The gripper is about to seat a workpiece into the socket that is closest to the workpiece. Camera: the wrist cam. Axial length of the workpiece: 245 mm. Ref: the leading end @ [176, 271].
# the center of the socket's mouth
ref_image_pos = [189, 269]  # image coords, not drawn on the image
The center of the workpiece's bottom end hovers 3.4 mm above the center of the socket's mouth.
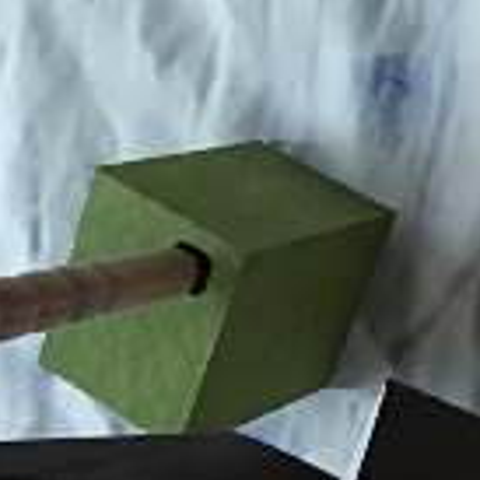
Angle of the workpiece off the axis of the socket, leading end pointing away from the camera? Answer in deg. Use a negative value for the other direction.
+8.2
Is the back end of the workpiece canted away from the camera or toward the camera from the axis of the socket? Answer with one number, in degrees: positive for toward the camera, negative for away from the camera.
+8.2
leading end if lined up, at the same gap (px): [177, 272]
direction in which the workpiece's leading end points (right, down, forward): [0.46, -0.13, 0.88]
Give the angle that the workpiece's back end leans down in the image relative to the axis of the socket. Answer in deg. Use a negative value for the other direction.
-1.4
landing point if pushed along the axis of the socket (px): [188, 268]
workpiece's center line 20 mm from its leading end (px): [115, 284]
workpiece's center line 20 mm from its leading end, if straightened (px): [100, 292]
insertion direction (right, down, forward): [0.57, -0.19, 0.80]
